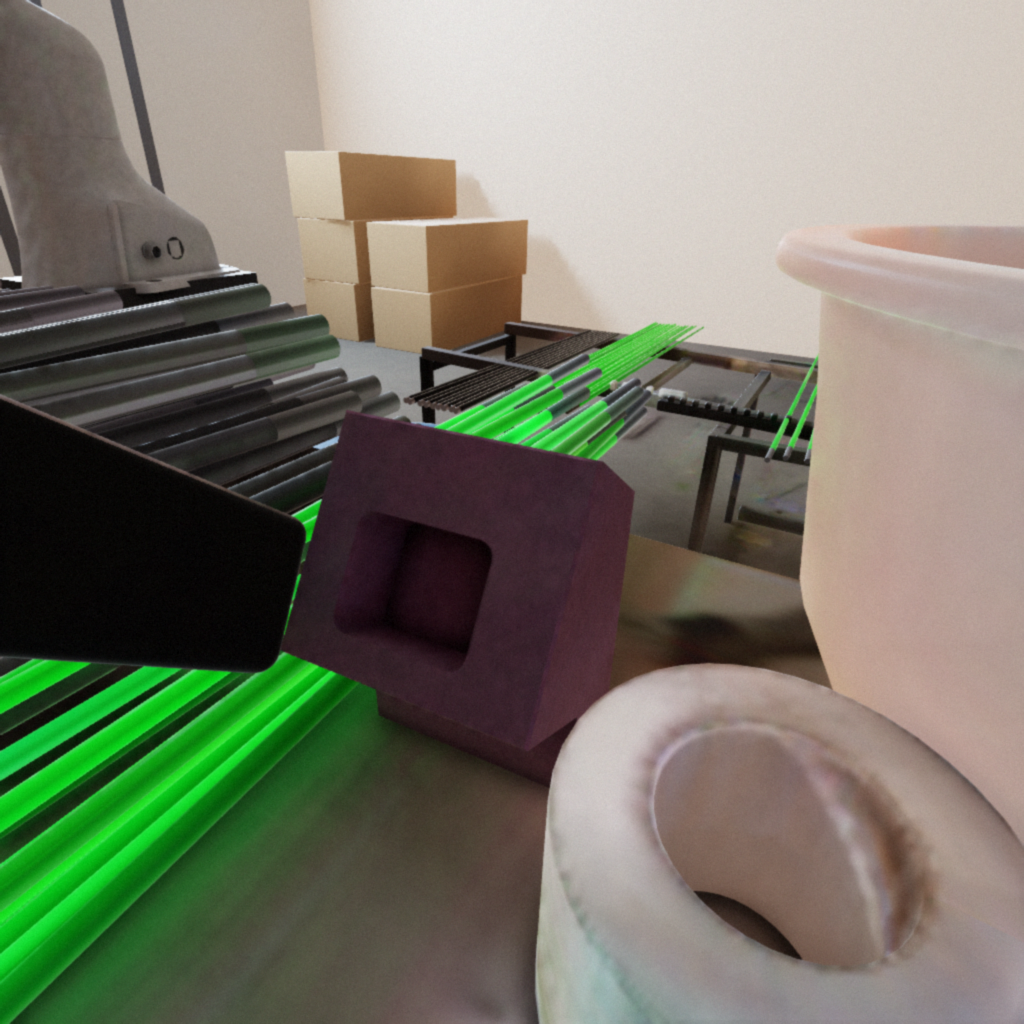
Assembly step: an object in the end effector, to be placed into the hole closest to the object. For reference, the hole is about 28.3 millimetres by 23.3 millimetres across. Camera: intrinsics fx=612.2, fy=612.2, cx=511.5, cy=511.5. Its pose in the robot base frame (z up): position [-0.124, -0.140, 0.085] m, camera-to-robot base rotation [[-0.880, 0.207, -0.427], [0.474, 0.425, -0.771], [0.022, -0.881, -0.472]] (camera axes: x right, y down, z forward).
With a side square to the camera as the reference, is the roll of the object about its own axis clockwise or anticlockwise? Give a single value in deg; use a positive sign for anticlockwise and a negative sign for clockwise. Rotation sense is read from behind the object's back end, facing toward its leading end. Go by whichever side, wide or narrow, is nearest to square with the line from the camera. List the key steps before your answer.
Across its leading end, its midline runs from (210, 660) to (247, 520)
Square to the camera, that would run from (206, 659) to (251, 520)
So it's rolled about 4° anticlockwise
Answer: 4
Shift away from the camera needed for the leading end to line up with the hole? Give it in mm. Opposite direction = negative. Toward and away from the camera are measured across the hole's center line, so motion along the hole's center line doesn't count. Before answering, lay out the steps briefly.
Leading end at (229, 588), hole at (409, 587)
Gap along the axis ≈ 25.8 mm
Pushed straight in, it lands at (336, 590)
Its miss has a component of 71.9 px further from the camera
Scale that way ≈ 4.65 px/mm
Offset = 71.9 / 4.65 = 15.5 mm
Answer: -15.5
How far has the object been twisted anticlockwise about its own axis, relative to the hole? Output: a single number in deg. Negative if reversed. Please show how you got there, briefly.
Across its leading end, its midline runs from (210, 660) to (247, 520)
Matched to the hole, that would run from (201, 657) to (256, 522)
So it's rolled about 10° anticlockwise
Answer: 10
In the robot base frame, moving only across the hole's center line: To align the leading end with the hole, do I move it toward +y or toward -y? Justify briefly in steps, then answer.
Move toward the bottom of the picture ≈ -0.8 mm, along [0.28, 0.51, -0.81]
Move further from the camera ≈ -15.5 mm, along [0.68, -0.71, -0.21]
y: -0.8 × 0.51 + -15.5 × -0.71 = 10.6 mm
Answer: +y
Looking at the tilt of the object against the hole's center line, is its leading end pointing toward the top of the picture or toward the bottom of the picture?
Down
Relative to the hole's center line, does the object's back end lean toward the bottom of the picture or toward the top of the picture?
Up
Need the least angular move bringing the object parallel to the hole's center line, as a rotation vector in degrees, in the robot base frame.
[-6, 6, 2]
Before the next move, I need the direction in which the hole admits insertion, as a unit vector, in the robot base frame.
[-0.68, -0.49, -0.54]
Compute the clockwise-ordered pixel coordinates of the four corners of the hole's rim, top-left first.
(362, 507), (496, 544), (460, 677), (329, 627)
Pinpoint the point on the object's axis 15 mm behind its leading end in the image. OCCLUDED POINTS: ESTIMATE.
(140, 568)
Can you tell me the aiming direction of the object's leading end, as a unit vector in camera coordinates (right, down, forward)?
[0.34, 0.28, 0.90]
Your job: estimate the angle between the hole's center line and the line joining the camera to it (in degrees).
30
